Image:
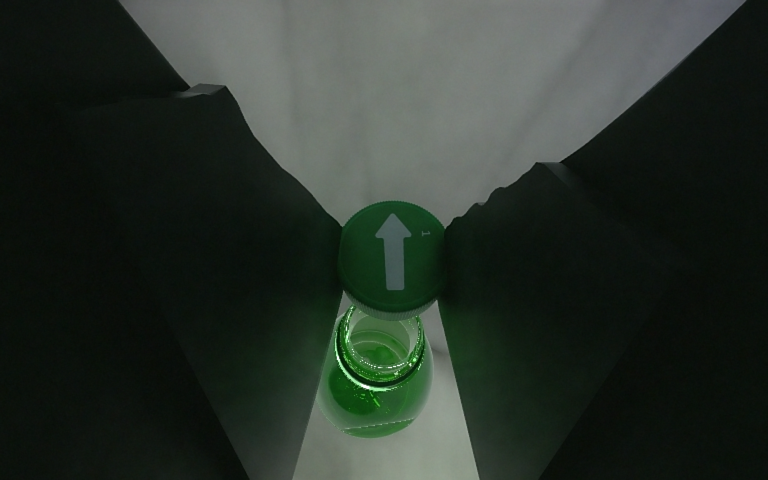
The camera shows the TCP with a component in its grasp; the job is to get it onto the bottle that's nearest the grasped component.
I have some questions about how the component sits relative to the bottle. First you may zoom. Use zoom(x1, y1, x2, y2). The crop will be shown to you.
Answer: zoom(260, 140, 530, 410)
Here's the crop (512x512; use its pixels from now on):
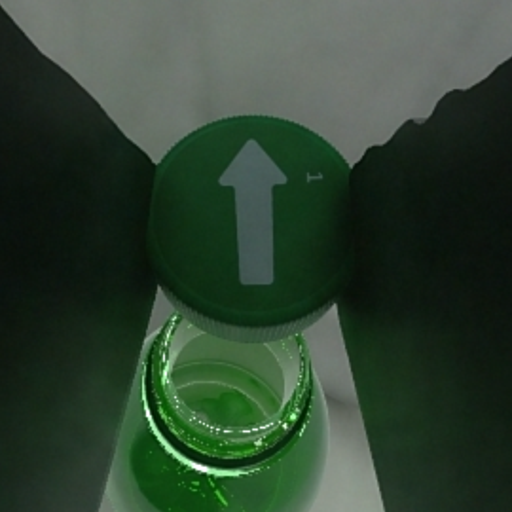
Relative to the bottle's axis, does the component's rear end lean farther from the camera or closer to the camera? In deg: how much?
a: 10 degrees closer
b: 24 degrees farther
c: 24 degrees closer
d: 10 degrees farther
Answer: a
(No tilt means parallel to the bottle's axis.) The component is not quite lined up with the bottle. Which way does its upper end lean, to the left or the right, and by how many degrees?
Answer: To the left, 2°
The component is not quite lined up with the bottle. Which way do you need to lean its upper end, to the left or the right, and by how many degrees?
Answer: To the right, 2°
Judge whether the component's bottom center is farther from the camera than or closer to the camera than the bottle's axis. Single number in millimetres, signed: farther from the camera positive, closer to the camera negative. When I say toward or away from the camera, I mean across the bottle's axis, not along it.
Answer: +11.8
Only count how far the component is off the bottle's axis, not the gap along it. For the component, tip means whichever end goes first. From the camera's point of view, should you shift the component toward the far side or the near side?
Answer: The near side
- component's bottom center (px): (251, 240)
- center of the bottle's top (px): (234, 357)
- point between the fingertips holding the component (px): (253, 166)
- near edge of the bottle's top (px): (215, 436)
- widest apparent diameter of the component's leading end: 202 px
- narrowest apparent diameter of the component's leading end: 193 px
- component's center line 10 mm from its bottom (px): (253, 217)
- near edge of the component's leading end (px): (227, 340)
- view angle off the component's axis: 18 degrees
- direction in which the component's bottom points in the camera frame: [0.00, 0.39, 0.92]
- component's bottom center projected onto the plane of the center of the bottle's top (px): (240, 289)
